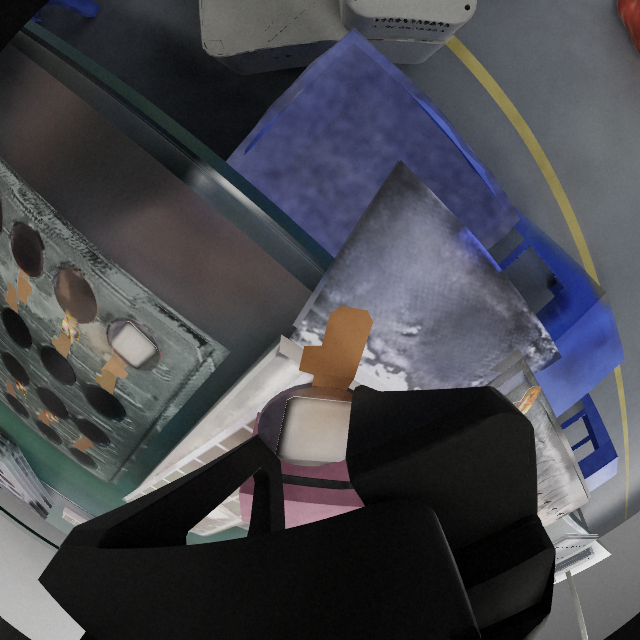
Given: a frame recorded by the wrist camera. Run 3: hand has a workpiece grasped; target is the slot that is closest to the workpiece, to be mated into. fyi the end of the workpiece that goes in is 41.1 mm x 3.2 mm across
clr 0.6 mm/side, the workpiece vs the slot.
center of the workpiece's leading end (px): (306, 464)
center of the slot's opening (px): (305, 481)
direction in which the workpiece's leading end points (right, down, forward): [-0.19, 0.87, 0.45]
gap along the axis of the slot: 26.8 mm
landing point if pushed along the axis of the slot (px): (299, 492)
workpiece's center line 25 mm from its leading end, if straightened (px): (315, 426)

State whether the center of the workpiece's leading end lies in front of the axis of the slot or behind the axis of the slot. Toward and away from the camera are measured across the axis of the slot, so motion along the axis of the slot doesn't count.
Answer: in front

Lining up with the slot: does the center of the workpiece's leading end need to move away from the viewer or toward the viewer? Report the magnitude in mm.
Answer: 6.8 mm away

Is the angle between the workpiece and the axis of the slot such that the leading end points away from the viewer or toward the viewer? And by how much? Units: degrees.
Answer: 5° toward

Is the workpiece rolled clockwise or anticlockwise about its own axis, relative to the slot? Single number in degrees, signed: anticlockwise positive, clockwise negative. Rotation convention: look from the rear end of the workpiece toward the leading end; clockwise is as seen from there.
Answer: 7

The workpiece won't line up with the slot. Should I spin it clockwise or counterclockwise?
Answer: Spin it 7° clockwise.

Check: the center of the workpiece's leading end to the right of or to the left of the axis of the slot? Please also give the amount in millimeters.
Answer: 1.5 mm left
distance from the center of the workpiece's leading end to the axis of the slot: 7.0 mm
